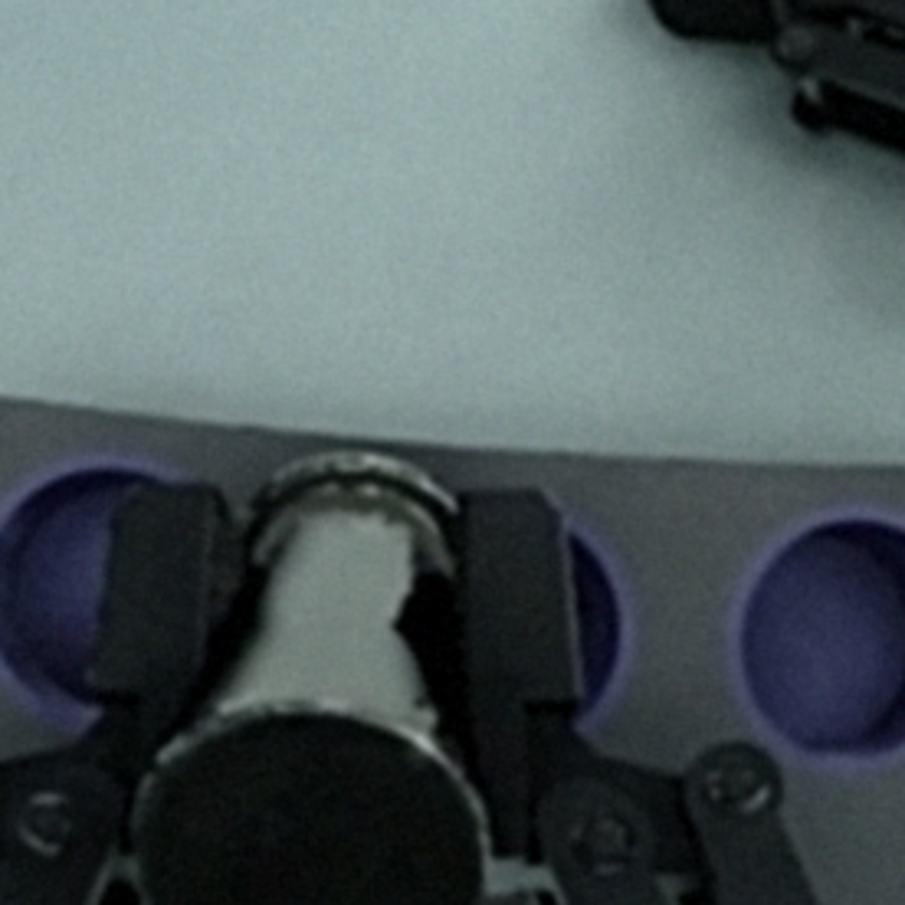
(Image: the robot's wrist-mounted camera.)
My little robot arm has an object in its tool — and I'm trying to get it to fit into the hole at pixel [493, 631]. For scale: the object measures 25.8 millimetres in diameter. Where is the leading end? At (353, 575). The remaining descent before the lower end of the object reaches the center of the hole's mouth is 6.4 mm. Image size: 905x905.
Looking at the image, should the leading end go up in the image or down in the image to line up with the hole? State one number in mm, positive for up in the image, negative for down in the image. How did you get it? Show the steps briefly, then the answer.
Leading end at (353, 575), hole at (493, 631)
Gap along the axis ≈ 6.4 mm
Pushed straight in, it lands at (352, 579)
Its miss has a component of 51.9 px up in the image
Scale that way ≈ 9.35 px/mm
Offset = 51.9 / 9.35 = 5.6 mm
So: -5.6

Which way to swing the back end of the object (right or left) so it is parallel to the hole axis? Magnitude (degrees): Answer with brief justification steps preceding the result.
Leading end at (353, 575)
50 mm back along its center line: (323, 766)
If it were straight, that would be at (369, 528)
The difference has a component of 44.1 px left
At about 15.79 px/mm, that's 44.1 / 15.79 = 2.8 mm
Its back end leans asin(2.8 / 50) = 3° that way, so its leading end points right
So: Right, 3°

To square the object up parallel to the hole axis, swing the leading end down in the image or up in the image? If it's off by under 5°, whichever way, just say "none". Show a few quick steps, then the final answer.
Leading end at (353, 575)
50 mm back along its center line: (323, 766)
If it were straight, that would be at (369, 528)
The difference has a component of 239.1 px down in the image
At about 15.31 px/mm, that's 239.1 / 15.31 = 15.6 mm
Its back end leans asin(15.6 / 50) = 18° that way, so its leading end points up in the image
So: Down

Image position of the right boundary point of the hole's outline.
(620, 627)

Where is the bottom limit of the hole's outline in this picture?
(494, 757)

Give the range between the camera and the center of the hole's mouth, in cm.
14.4 cm
